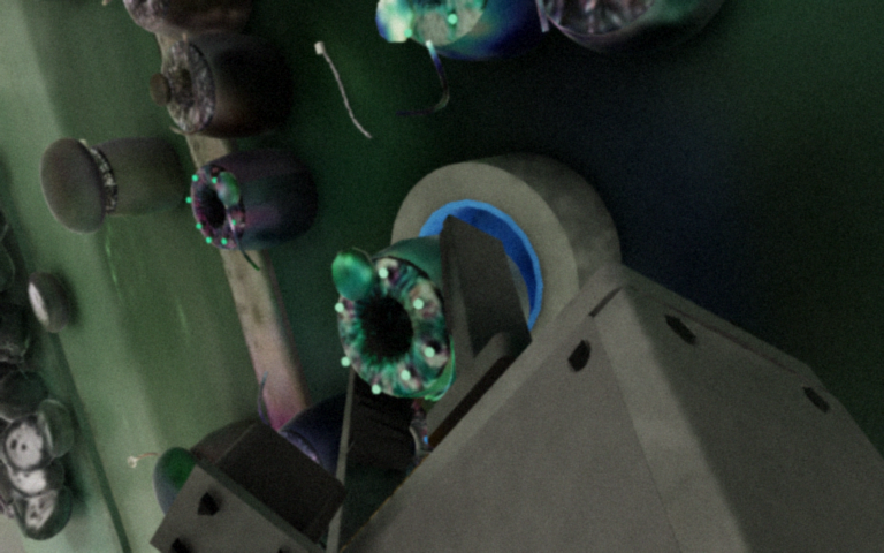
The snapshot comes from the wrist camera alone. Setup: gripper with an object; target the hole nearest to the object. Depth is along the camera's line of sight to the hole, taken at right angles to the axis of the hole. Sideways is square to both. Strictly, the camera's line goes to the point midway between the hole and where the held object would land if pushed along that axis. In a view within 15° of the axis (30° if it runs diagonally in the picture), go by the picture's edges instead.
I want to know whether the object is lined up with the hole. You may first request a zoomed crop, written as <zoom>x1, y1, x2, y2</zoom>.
<zoom>280, 180, 600, 500</zoom>
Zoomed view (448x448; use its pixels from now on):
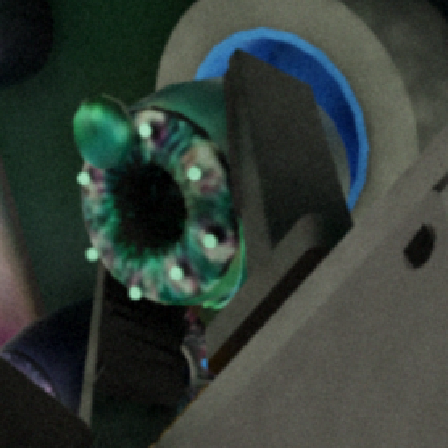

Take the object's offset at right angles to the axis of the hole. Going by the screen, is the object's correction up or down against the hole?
The correction is up on the screen.

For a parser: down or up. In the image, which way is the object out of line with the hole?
down

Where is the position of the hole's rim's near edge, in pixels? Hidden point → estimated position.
(347, 99)

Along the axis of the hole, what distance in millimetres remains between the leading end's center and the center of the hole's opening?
9.6 mm

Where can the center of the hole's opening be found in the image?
(271, 136)

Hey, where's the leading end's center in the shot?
(267, 171)

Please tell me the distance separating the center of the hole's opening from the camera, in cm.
23.2 cm

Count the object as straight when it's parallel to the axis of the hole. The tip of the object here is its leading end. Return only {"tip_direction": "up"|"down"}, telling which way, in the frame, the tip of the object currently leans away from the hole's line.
{"tip_direction": "down"}

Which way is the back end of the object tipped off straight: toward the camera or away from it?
The back end is tipped toward the camera.

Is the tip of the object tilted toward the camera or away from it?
away

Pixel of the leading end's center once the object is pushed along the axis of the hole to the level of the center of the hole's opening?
(288, 161)

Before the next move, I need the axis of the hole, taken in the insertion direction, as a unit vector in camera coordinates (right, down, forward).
[0.61, -0.25, 0.75]

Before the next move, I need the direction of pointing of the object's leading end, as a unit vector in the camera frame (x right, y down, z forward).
[0.57, -0.13, 0.81]

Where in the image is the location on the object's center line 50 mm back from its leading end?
(141, 210)

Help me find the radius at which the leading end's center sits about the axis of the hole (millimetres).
8.0 mm
